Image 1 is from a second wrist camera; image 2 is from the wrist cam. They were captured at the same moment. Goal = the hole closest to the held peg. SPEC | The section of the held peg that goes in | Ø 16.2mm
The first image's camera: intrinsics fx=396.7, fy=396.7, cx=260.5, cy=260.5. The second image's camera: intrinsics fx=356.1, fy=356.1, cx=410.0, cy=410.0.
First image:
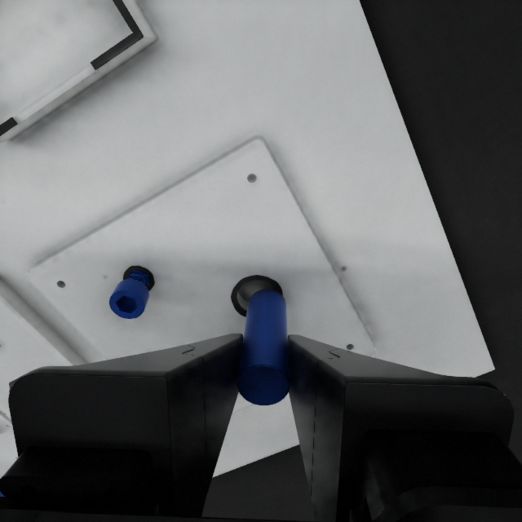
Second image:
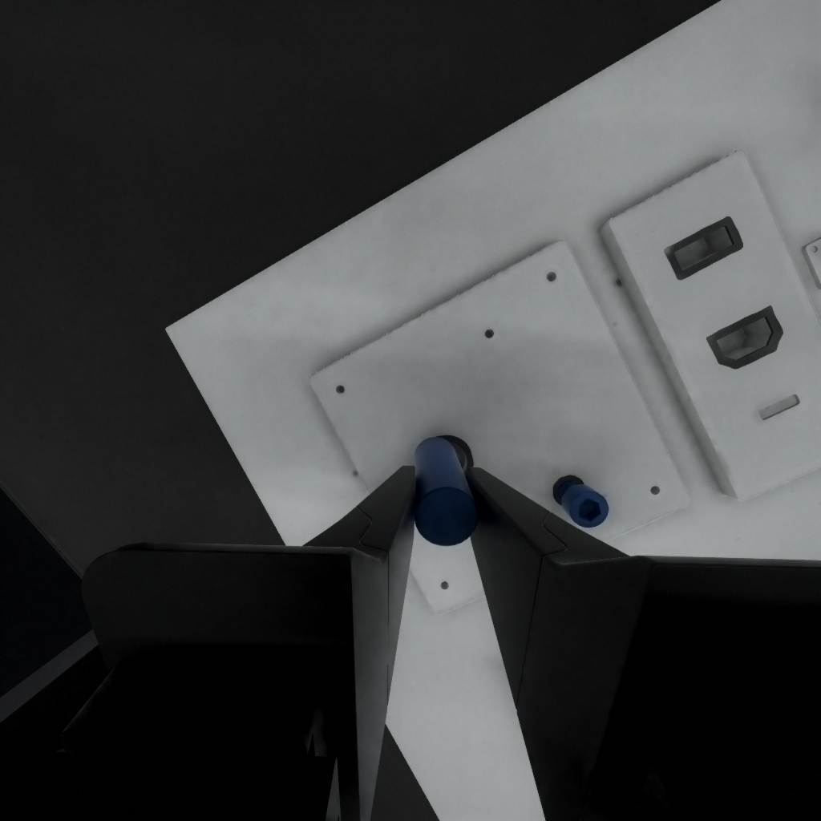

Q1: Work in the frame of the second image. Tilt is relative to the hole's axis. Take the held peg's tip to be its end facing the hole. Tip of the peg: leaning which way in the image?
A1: Left
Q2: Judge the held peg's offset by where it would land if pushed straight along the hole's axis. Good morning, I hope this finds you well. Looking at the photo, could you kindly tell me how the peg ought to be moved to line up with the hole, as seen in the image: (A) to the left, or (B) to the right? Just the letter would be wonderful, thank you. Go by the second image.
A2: B
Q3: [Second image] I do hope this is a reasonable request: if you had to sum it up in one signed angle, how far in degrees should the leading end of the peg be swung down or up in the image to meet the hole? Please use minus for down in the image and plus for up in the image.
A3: -5°
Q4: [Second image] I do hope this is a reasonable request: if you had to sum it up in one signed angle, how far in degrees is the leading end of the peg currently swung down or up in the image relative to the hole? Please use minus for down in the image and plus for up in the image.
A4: +5°
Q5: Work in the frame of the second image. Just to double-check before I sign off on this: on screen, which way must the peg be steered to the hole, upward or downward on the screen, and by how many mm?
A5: Downward, 2.9 mm
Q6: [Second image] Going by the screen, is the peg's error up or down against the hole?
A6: The error is up on the screen.
